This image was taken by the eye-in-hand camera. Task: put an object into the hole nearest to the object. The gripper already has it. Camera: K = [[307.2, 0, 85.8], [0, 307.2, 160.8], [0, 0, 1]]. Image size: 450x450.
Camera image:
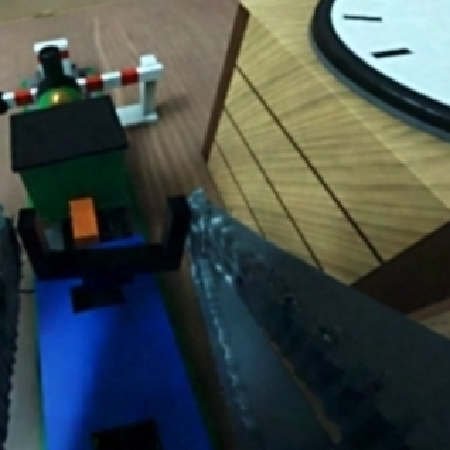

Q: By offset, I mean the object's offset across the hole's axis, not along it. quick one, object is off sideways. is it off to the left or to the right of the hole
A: to the right
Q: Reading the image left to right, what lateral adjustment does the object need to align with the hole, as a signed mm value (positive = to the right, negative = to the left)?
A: -6.4 mm
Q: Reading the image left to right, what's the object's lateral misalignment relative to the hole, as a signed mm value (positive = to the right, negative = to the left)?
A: +6.4 mm
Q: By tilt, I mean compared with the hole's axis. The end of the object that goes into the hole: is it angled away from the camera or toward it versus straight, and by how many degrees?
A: Toward the camera, 7.6°
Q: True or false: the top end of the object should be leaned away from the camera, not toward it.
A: False
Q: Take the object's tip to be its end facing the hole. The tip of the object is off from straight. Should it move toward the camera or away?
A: away
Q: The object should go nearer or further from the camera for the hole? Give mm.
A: Further, 1.3 mm.
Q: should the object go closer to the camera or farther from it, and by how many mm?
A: farther from the camera, 1.3 mm
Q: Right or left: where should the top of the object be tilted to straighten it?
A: left
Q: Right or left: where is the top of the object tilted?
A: right
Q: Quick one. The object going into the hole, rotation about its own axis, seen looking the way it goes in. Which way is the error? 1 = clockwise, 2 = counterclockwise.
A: 1
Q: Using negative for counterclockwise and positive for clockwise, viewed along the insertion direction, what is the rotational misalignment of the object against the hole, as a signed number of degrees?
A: +7.8°
